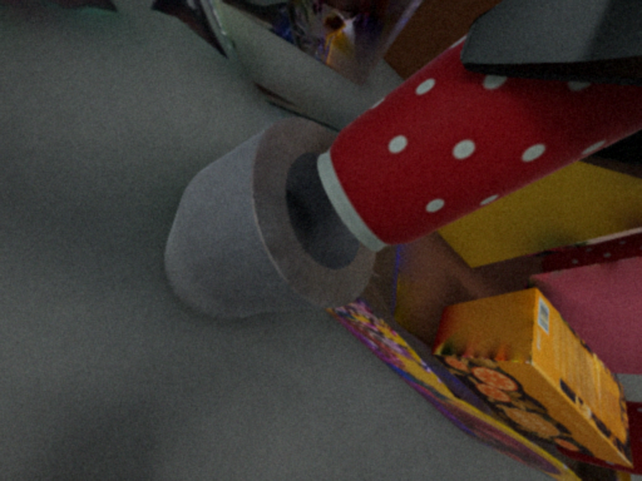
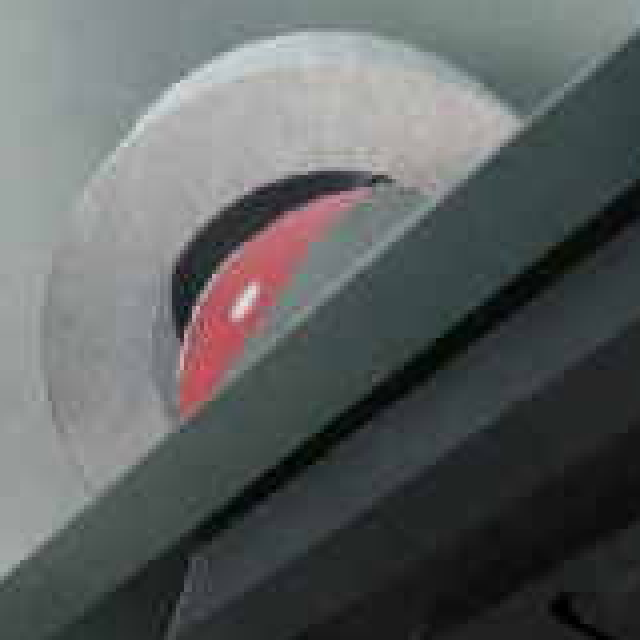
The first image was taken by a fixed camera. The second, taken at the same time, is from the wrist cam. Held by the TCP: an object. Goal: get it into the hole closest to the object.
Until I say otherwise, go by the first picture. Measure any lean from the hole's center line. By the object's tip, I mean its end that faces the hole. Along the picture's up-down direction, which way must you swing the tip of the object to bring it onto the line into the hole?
Upward
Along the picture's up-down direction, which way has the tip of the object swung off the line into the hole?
Downward
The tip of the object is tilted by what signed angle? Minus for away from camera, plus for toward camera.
+13°
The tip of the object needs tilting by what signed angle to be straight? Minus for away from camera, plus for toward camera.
-13°
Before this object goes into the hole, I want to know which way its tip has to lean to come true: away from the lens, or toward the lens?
Away from the lens
